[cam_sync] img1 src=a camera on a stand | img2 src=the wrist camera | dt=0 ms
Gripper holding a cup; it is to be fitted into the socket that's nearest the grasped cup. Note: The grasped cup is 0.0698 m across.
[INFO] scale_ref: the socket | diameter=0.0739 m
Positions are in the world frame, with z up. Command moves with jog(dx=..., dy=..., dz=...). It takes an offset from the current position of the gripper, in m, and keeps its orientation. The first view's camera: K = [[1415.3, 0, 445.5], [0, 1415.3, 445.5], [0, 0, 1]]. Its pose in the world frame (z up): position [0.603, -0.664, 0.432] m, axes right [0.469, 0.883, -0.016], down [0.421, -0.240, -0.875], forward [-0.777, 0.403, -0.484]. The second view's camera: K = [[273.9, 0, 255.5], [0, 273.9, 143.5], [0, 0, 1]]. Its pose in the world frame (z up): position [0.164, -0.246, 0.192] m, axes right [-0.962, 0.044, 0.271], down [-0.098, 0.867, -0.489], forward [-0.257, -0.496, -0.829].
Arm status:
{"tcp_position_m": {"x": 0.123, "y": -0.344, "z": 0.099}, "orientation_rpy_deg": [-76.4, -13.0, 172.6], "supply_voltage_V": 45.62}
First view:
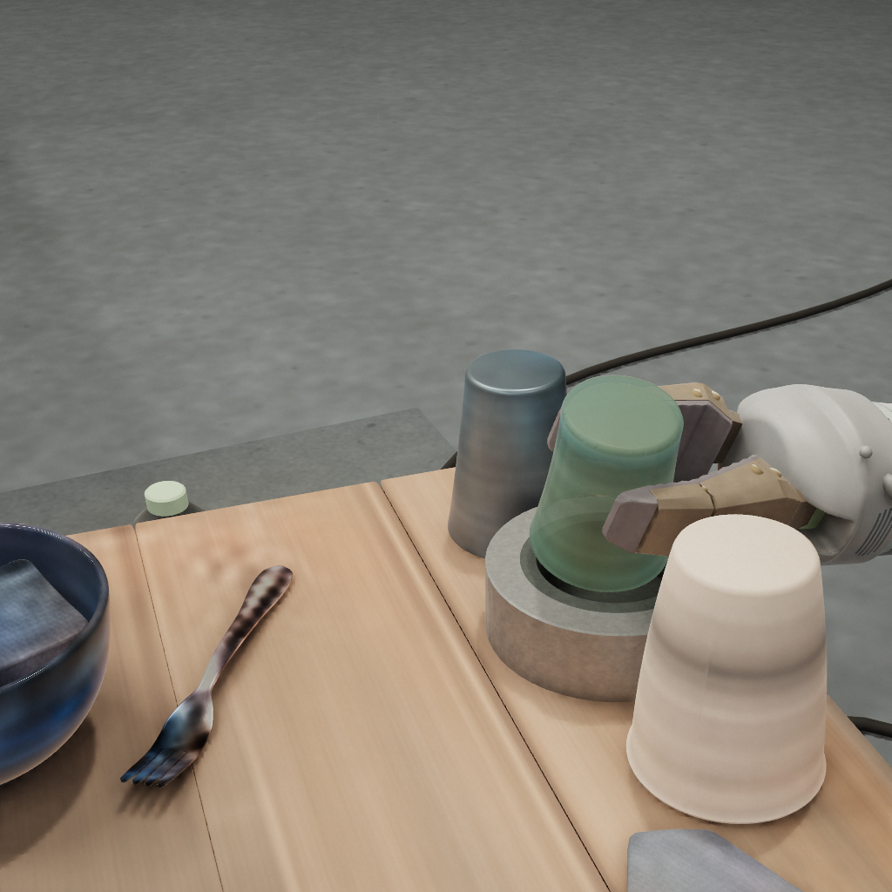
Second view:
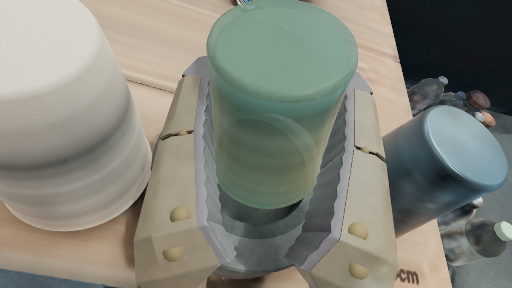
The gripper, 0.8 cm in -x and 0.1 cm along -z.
jog(dx=-0.008, dy=0.000, dz=-0.001)
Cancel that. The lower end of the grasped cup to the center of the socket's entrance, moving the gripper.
jog(dx=0.005, dy=0.004, dz=-0.009)
